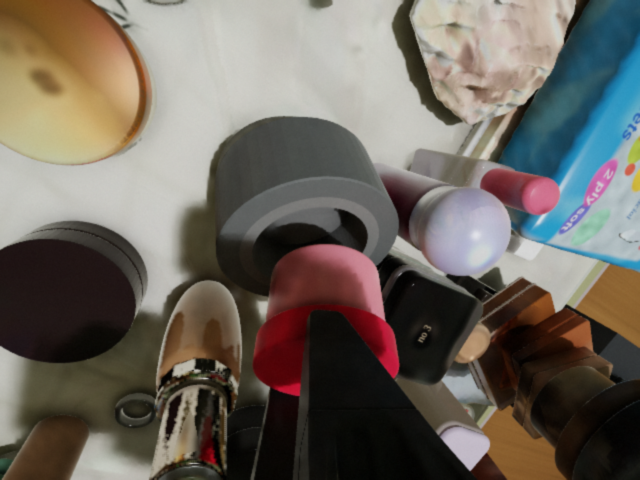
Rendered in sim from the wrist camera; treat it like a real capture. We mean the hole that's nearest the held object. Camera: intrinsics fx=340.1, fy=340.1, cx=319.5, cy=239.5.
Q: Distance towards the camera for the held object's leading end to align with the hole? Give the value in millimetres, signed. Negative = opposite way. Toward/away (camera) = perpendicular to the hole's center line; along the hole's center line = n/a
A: 11
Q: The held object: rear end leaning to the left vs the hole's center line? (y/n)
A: Yes
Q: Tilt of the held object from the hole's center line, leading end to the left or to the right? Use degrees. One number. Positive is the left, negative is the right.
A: -11
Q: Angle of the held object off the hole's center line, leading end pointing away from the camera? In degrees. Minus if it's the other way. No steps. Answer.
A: 6
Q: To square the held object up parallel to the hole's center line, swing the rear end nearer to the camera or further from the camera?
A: Further
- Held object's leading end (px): (325, 279)
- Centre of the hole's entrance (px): (311, 249)
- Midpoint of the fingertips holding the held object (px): (302, 354)
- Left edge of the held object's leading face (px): (273, 284)
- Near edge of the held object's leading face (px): (317, 242)
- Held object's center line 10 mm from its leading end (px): (325, 297)
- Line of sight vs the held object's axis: 52 degrees
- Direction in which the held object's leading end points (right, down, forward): [0.01, -0.72, 0.70]
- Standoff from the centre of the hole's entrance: 10 mm
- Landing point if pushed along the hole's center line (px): (320, 262)
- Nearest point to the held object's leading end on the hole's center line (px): (315, 266)
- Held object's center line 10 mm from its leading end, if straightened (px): (329, 297)
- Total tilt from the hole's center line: 13 degrees
